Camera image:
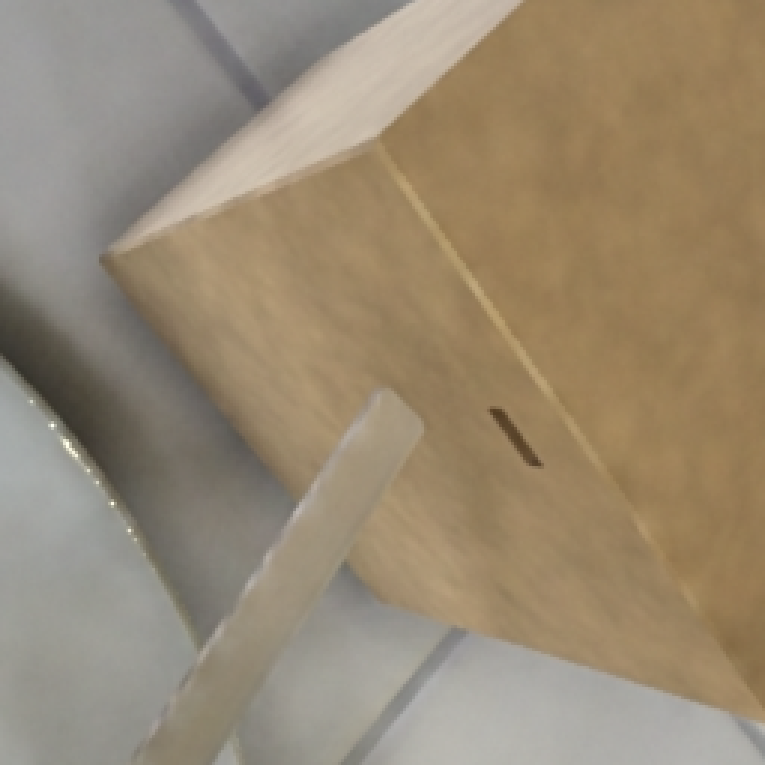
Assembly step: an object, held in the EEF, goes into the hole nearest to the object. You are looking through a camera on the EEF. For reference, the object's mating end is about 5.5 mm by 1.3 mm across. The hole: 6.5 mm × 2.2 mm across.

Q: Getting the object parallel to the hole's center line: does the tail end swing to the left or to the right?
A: Left

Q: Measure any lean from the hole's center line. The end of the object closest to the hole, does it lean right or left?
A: It leans left.

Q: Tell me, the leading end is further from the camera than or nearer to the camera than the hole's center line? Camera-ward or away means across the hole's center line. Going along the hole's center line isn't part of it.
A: Nearer

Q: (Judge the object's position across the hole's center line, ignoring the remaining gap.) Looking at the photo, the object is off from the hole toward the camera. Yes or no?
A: Yes

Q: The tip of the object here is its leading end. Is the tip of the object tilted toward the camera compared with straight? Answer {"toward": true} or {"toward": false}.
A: {"toward": false}

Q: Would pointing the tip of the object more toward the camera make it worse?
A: No

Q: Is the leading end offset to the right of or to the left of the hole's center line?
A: Left

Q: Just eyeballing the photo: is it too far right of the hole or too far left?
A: It's too far left.

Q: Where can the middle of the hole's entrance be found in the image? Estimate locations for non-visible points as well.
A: (515, 438)

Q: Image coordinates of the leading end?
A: (402, 406)

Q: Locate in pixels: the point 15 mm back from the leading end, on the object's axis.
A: (303, 557)

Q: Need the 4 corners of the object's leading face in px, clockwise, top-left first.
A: (376, 385), (385, 383), (429, 427), (420, 429)

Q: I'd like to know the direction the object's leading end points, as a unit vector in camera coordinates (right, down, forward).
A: [0.53, -0.79, 0.31]

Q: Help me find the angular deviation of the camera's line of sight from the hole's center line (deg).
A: 66

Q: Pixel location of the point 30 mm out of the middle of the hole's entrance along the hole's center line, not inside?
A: (262, 702)

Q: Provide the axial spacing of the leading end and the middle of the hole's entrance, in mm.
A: 5.9

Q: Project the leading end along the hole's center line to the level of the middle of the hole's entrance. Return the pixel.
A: (451, 357)
